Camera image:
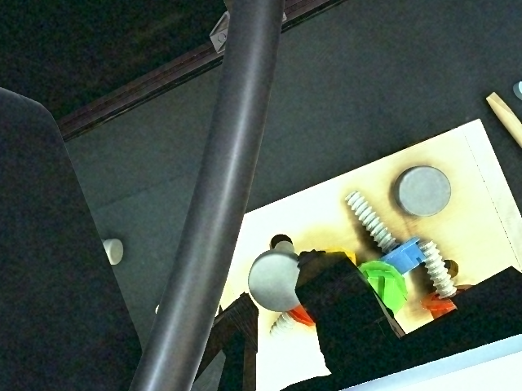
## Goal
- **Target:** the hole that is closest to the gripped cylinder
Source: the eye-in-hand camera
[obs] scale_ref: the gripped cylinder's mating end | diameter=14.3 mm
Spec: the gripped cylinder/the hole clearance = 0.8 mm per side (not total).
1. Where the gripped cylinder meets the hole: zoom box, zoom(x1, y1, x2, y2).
zoom(220, 210, 320, 310)
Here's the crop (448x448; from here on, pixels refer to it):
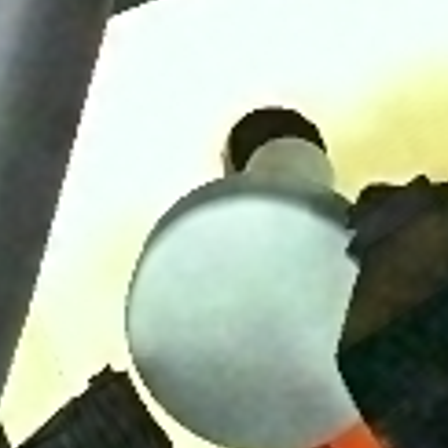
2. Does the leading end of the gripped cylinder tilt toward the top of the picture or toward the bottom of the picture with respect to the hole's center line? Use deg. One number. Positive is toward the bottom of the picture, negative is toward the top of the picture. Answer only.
-7
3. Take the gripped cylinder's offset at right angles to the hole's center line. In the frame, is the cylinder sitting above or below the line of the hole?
Below
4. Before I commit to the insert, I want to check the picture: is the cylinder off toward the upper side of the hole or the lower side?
It's off toward the lower side in the picture.
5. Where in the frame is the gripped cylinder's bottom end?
[290, 180]
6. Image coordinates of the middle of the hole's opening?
[274, 158]
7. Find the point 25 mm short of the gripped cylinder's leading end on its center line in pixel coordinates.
[278, 239]
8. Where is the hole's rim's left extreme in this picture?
[221, 157]
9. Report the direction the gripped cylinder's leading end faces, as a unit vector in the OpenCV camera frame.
[0.13, -0.16, 0.98]
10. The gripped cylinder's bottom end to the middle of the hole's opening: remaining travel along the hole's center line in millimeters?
Unclear when looking along the axis: roughly 0 to 23 mm. A look from the side would help.
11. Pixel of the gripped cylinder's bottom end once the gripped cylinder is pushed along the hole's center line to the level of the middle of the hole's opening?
[291, 176]
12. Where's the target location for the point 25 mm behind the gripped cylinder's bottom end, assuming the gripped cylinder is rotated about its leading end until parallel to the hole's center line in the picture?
[281, 217]
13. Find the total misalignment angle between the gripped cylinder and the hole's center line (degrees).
7
